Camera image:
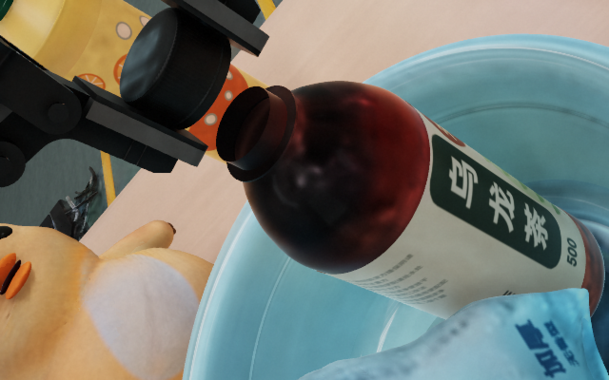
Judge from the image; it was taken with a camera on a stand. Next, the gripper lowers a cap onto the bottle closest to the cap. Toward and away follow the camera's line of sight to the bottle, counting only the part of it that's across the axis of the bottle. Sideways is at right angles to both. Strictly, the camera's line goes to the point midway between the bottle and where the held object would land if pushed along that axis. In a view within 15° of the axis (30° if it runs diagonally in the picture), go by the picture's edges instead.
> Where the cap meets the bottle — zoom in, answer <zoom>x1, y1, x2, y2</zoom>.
<zoom>110, 10, 340, 240</zoom>
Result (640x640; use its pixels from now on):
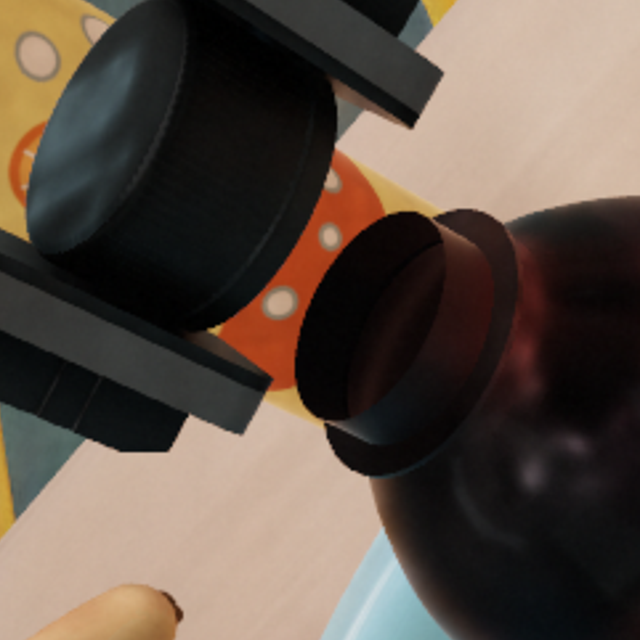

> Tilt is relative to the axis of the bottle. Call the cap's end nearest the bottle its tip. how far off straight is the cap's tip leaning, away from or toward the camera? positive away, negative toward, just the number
-2°

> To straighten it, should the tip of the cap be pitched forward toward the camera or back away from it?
The tip should be pitched back away from the camera.

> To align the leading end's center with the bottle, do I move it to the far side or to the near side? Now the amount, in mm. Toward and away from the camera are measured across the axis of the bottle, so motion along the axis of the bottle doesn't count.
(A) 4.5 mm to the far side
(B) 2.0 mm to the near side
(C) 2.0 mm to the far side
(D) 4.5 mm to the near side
D

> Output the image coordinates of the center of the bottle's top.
(414, 340)

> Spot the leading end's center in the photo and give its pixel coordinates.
(245, 198)

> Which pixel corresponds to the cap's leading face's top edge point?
(314, 68)

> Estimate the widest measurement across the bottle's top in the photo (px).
290

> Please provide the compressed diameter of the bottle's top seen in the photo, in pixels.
159

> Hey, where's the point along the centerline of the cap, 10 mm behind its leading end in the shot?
(165, 154)

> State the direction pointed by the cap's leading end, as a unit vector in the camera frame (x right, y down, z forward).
[0.72, 0.36, 0.60]

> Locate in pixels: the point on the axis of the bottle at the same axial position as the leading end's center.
(241, 250)

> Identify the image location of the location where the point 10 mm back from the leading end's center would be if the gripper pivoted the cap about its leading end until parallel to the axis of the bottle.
(166, 156)

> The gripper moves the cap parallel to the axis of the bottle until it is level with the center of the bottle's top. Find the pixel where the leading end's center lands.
(415, 290)
